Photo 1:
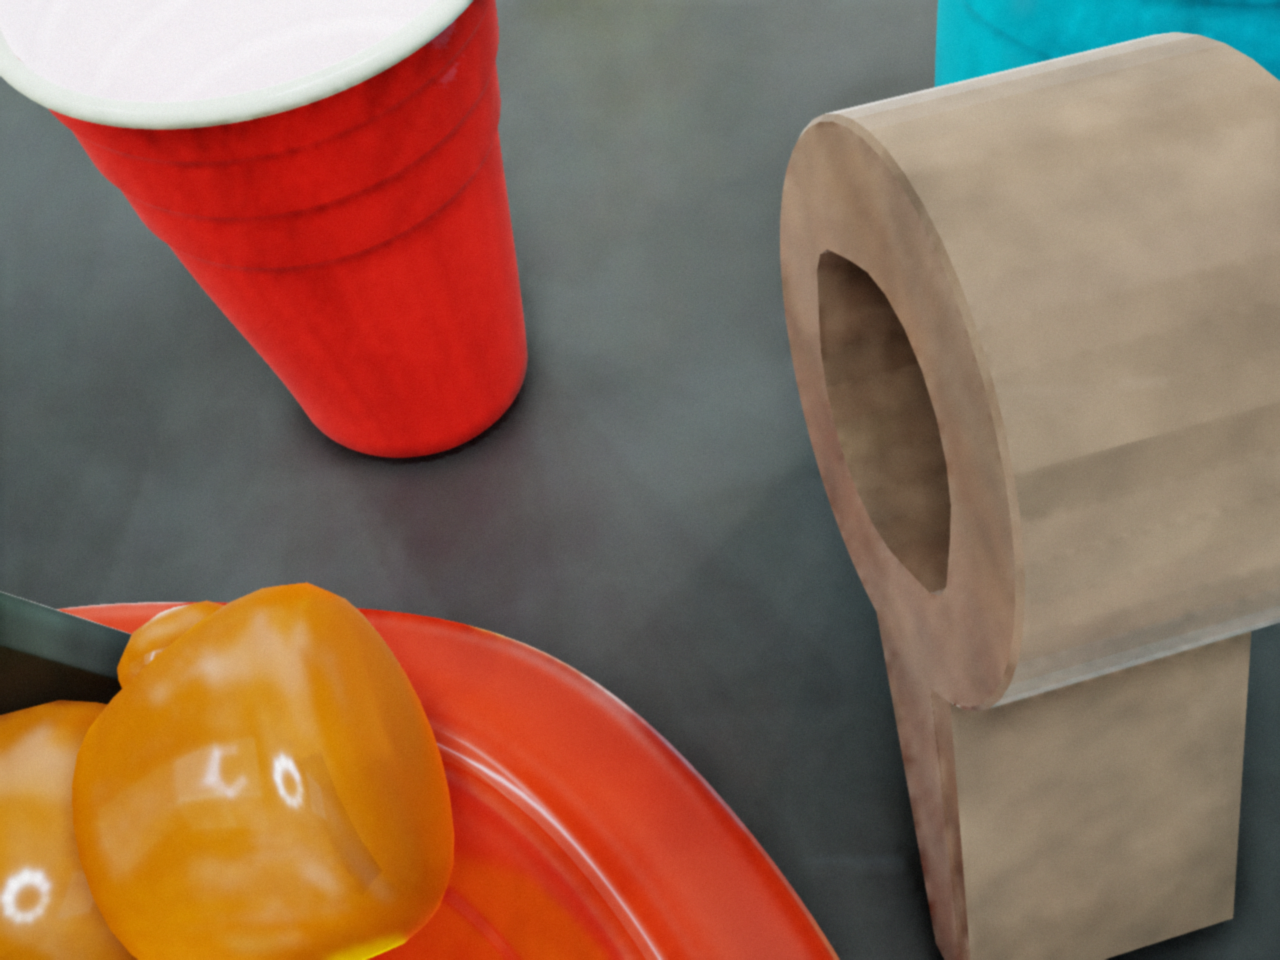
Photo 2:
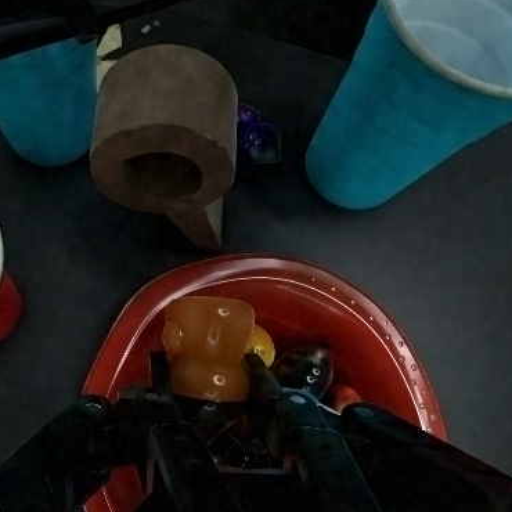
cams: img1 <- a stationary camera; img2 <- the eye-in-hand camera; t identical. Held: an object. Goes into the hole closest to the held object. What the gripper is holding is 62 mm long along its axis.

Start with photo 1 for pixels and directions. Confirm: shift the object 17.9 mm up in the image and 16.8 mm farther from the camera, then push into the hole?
No. Swing the object's back end 8 degrees up in the image and 9 degrees closer to the camera, pivoting on its leading end. Then make that move, and push it straight in.
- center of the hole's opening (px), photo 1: [877, 419]
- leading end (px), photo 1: [399, 731]
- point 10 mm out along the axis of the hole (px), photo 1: [793, 441]
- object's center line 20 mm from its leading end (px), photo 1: [208, 814]
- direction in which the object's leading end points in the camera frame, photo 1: [0.91, -0.40, -0.05]
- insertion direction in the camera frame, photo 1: [0.96, -0.26, 0.11]
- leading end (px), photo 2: [208, 298]
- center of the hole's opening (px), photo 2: [160, 177]
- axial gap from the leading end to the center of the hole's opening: 58.0 mm
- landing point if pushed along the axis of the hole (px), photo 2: [213, 177]
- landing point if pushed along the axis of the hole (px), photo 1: [973, 569]
